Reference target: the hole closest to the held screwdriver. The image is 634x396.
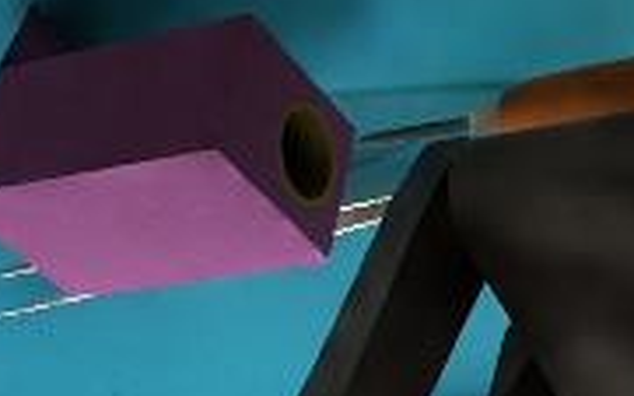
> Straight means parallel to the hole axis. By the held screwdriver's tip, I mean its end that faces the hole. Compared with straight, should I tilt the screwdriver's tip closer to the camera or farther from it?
Closer to the camera.
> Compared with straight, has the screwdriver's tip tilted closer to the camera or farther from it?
Farther from the camera.
